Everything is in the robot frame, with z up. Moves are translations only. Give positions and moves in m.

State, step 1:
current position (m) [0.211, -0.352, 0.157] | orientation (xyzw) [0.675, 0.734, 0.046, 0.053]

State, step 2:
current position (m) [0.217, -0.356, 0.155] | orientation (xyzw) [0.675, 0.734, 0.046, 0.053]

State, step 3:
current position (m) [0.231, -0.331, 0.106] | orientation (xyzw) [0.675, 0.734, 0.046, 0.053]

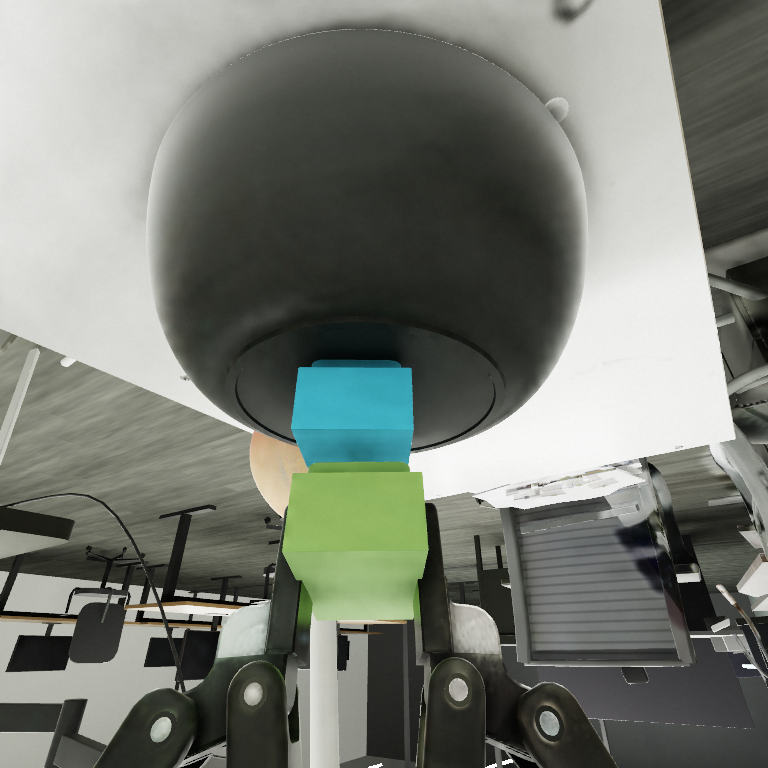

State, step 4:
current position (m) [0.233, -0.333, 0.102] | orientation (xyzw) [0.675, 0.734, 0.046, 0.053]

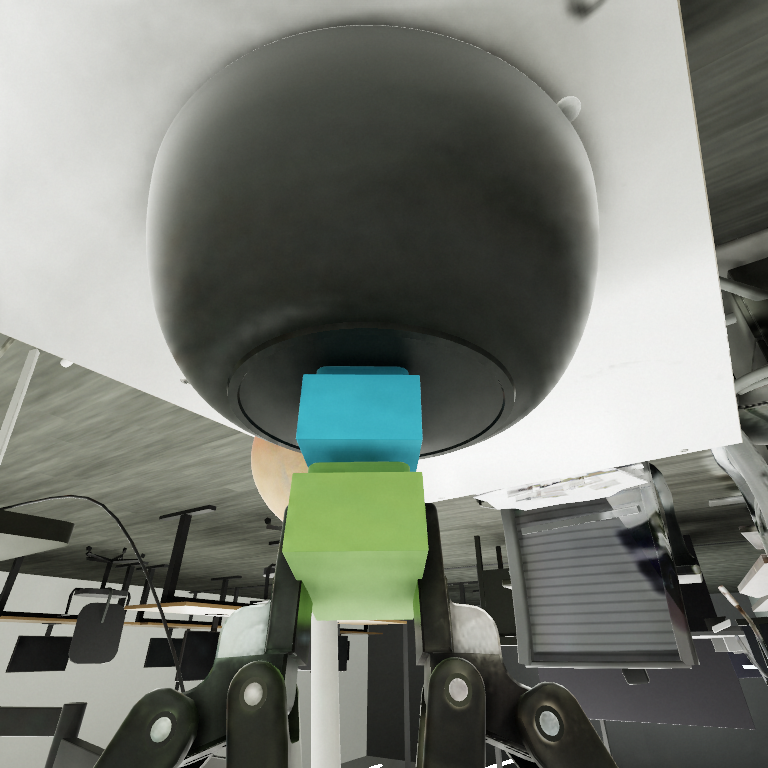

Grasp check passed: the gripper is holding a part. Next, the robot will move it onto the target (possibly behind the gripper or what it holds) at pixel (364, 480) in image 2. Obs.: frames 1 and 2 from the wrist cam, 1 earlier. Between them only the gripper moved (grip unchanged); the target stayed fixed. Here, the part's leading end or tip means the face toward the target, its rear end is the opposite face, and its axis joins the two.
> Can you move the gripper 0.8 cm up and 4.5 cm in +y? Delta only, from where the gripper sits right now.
[0.000, 0.045, 0.008]

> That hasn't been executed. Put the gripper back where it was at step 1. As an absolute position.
[0.211, -0.352, 0.157]
